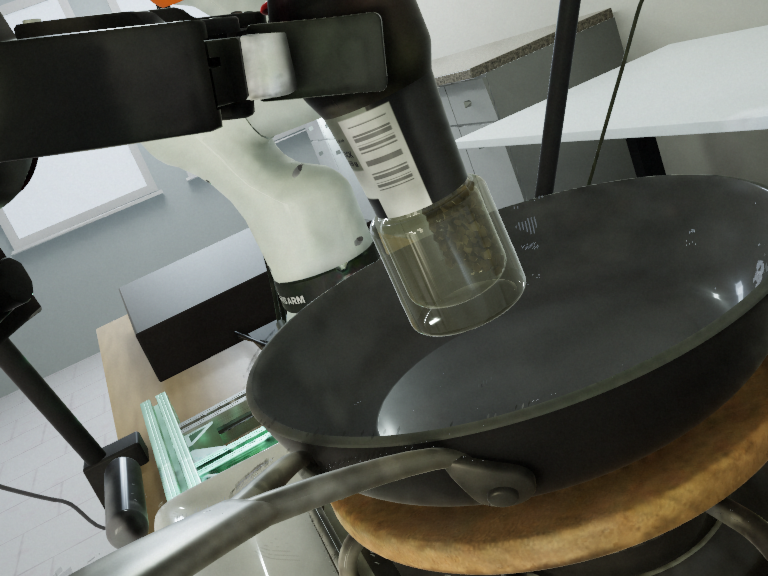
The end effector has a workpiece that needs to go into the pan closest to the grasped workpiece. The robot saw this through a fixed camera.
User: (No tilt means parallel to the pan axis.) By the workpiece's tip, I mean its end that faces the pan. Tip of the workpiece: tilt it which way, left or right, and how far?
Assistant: 3.3° to the left
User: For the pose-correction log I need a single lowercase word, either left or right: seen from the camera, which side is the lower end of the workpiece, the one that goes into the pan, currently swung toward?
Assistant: right
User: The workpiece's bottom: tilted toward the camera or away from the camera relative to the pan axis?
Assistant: Away
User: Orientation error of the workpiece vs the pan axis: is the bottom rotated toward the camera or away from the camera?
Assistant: Away
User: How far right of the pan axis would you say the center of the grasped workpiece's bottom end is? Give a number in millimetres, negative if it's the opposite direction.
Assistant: -12
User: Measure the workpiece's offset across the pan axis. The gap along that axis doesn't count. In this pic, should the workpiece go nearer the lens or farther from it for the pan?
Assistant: Farther
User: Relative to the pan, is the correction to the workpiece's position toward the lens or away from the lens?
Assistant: Away from the lens
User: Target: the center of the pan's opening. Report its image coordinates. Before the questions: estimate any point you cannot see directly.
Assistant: (498, 282)
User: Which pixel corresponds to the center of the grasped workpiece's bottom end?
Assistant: (470, 305)
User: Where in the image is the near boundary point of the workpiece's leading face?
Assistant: (478, 330)
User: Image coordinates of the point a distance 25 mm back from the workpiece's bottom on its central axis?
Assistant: (442, 243)
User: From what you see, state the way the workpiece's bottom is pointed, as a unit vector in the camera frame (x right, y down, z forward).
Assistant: [0.41, 0.84, 0.35]
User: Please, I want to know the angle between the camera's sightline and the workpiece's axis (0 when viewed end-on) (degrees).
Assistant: 65.9
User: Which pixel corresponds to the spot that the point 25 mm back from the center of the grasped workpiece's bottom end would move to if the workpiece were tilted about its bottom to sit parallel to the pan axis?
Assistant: (446, 240)
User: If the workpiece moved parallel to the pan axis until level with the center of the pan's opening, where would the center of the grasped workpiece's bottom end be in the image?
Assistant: (474, 315)
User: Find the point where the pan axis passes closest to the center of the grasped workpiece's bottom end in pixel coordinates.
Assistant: (494, 272)
